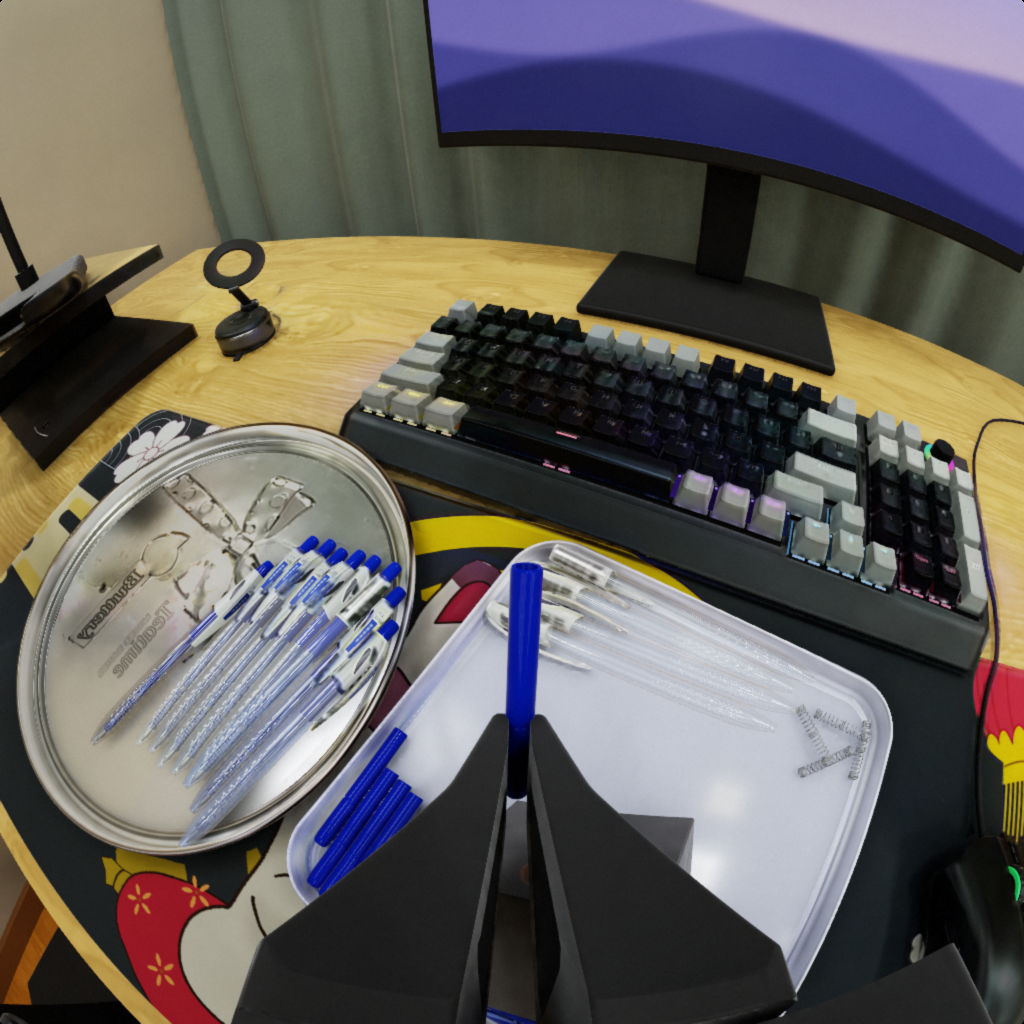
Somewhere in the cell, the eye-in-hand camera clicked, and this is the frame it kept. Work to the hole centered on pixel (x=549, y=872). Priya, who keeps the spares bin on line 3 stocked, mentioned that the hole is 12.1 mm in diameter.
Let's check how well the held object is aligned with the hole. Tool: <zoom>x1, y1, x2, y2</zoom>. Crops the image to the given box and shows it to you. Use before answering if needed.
<zoom>370, 660, 700, 990</zoom>
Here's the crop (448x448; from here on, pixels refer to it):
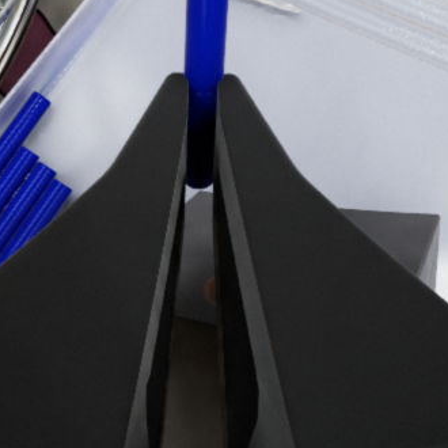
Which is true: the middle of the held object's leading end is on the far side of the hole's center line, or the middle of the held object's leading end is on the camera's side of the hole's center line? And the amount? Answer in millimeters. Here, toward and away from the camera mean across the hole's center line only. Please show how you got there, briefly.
Leading end at (198, 180), hole at (243, 288)
Gap along the axis ≈ 19.0 mm
Pushed straight in, it lands at (204, 269)
Its miss has a component of 20.9 px away from the camera
Scale that way ≈ 2.94 px/mm
Offset = 20.9 / 2.94 = 7.1 mm
So: far side, 7.1 mm
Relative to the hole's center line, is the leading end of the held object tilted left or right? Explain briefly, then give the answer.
Leading end at (198, 180)
30 mm back along its center line: (205, 37)
If it were straight, that would be at (187, 15)
The difference has a component of 17.8 px right
At about 6.4 px/mm, that's 17.8 / 6.4 = 2.8 mm
Its back end leans asin(2.8 / 30) = 5° that way, so its leading end points left
So: left
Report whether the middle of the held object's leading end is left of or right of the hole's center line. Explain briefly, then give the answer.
Leading end at (198, 180), hole at (243, 288)
Gap along the axis ≈ 19.0 mm
Pushed straight in, it lands at (204, 269)
Its miss has a component of 37.7 px left
Scale that way ≈ 5.76 px/mm
Offset = 37.7 / 5.76 = 6.5 mm
So: left
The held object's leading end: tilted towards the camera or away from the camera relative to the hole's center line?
away
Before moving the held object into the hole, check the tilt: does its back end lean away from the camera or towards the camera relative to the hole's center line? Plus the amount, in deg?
towards, 18 deg
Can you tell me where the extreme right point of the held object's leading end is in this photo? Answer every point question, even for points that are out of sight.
(215, 181)
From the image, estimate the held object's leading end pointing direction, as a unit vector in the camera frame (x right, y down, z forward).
[-0.03, 0.98, 0.19]
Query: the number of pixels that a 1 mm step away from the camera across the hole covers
3.1
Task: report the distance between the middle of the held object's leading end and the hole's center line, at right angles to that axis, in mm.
9.7 mm
